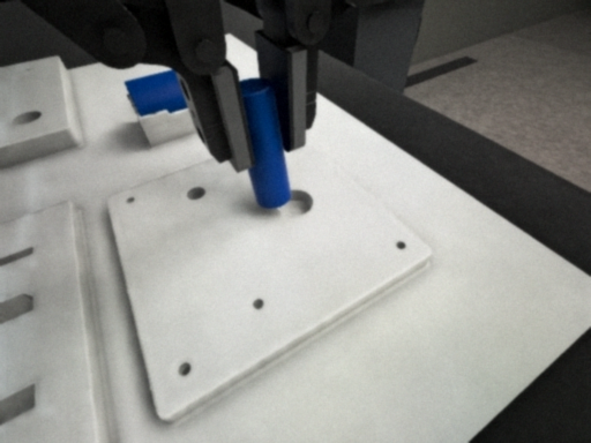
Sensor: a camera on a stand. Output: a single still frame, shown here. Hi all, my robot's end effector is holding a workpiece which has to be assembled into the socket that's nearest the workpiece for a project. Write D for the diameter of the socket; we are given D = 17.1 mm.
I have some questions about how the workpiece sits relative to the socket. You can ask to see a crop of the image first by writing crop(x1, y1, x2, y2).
crop(150, 80, 350, 280)
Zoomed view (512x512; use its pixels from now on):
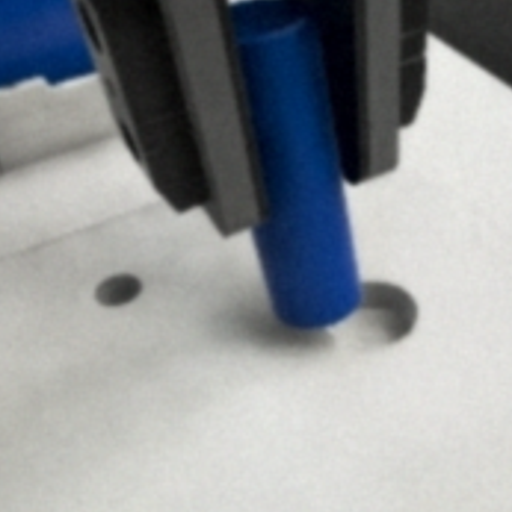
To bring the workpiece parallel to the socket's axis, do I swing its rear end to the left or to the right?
right
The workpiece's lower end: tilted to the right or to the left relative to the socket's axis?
right
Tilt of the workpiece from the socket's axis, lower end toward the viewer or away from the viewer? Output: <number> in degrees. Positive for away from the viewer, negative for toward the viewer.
-5
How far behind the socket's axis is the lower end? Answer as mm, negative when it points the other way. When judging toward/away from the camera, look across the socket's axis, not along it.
-1.5
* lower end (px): [317, 300]
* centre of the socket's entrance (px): [370, 312]
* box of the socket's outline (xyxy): [323, 281, 416, 346]
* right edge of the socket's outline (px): [417, 308]
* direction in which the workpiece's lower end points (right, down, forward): [0.12, 0.72, 0.69]
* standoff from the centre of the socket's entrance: 5.6 mm
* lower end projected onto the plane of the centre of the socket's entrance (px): [320, 322]
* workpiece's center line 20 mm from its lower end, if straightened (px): [305, 209]
